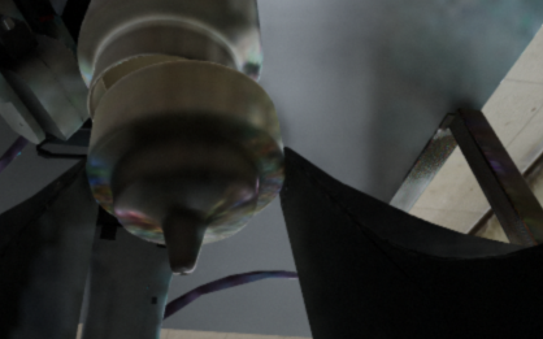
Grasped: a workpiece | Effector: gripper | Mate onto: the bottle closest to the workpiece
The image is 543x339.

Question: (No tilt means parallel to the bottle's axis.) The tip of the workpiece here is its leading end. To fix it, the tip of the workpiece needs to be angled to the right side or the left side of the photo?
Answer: It needs to be angled to the right side.
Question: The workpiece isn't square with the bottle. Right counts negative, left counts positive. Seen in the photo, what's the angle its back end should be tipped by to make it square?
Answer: 3°
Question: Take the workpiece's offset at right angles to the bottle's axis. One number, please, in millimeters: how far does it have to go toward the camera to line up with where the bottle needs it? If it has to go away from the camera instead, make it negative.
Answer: -3 mm
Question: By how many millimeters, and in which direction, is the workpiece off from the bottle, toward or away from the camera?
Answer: 3 mm toward the camera
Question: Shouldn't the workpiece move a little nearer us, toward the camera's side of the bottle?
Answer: No
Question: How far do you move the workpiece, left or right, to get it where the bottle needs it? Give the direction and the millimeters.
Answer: 8 mm left
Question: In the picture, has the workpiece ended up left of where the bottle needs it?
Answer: No
